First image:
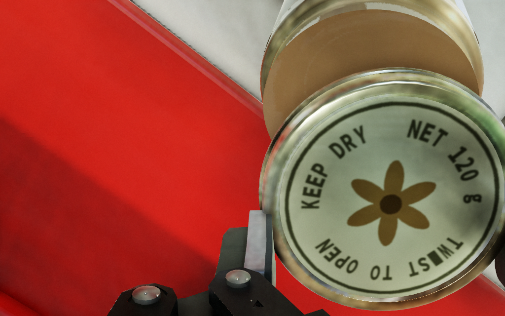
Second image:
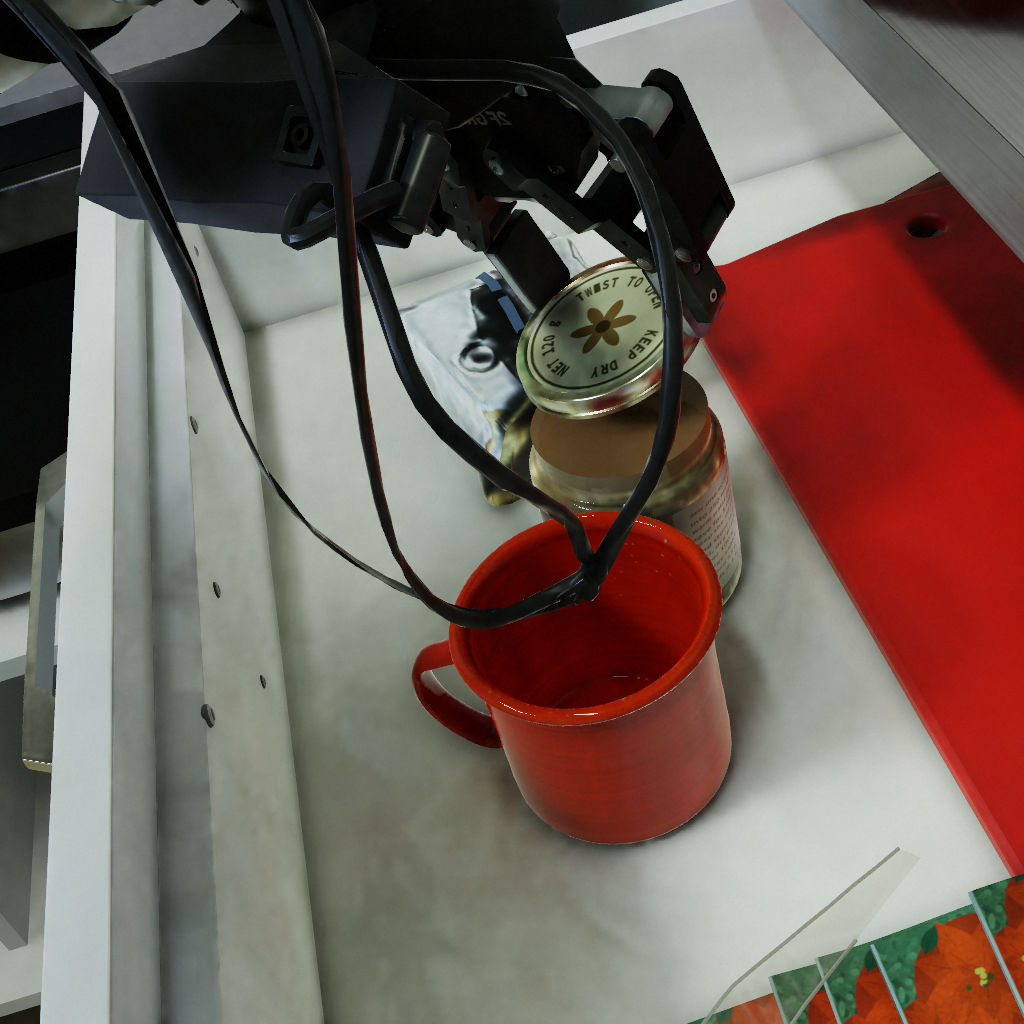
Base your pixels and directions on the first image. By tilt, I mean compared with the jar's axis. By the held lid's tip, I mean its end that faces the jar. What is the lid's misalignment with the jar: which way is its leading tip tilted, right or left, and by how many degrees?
Left, 10.1 degrees
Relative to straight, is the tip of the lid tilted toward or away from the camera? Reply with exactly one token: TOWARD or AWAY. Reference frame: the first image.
AWAY
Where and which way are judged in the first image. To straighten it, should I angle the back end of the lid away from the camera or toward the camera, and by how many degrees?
Away from the camera, 12.7 degrees
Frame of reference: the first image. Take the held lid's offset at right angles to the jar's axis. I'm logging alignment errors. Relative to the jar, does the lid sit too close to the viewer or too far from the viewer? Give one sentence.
It sits too far from the viewer.
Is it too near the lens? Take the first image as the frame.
No
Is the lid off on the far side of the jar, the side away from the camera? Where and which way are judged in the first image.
Yes
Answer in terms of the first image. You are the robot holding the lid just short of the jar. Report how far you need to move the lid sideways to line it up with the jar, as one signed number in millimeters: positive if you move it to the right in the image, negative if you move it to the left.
-5.3 mm
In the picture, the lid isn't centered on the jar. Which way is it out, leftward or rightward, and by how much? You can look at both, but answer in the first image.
Rightward, 5.3 mm
